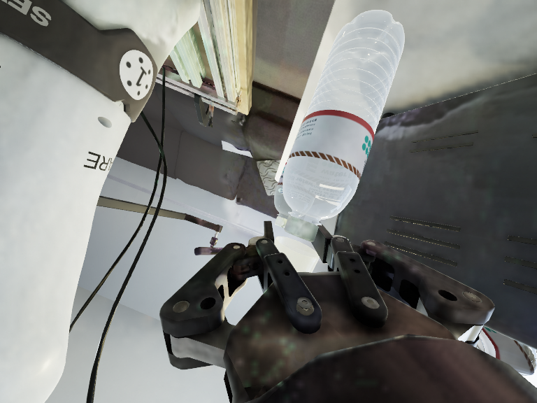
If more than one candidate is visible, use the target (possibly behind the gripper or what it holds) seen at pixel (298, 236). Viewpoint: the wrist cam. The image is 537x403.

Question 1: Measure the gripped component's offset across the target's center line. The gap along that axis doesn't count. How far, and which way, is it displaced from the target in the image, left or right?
2.0 mm right

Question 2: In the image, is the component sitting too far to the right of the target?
Yes

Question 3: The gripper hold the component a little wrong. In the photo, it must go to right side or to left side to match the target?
Left side

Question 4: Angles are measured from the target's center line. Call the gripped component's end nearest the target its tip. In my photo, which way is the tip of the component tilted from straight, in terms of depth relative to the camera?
Toward the camera
